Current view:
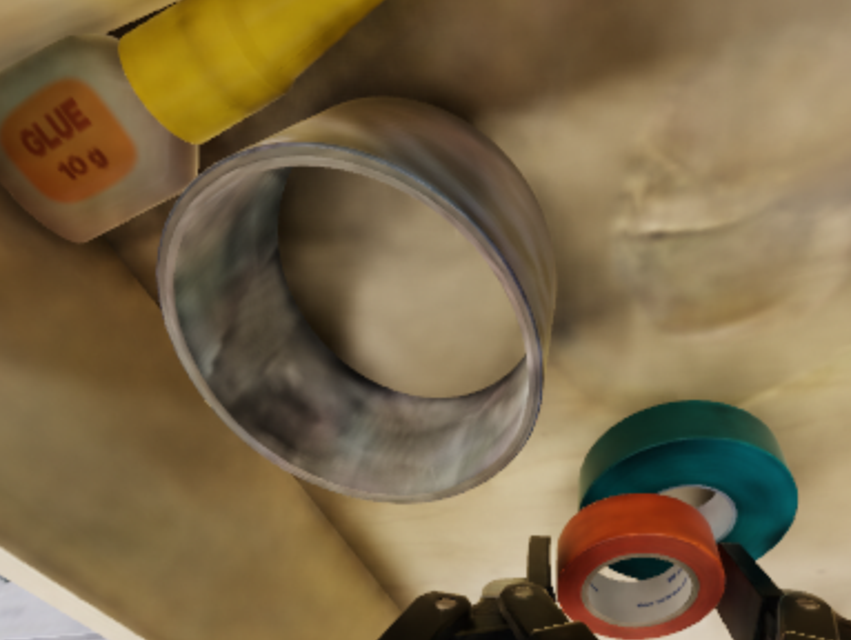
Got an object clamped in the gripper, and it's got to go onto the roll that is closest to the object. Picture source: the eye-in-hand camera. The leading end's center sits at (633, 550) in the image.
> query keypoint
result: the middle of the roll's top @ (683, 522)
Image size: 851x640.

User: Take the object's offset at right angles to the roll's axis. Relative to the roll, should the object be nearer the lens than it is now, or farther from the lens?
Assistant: Nearer

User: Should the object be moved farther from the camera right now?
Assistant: No

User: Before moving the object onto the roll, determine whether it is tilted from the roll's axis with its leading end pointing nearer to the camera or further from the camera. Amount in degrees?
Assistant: further, 4.1°

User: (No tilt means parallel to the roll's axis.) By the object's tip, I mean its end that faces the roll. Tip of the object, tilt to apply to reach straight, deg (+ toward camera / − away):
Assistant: 4.1°

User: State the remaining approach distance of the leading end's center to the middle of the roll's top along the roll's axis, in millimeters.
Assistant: 8 mm

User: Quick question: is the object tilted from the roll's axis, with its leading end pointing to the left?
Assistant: yes

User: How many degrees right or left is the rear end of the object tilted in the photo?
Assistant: 2.9° right.

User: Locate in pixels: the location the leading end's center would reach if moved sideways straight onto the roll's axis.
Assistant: (687, 541)

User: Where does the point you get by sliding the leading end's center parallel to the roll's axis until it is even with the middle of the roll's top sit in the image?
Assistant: (631, 531)

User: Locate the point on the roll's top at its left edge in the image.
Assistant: (578, 534)

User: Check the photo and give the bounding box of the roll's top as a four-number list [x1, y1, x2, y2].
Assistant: [577, 438, 797, 584]

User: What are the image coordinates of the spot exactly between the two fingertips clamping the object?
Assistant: (632, 561)
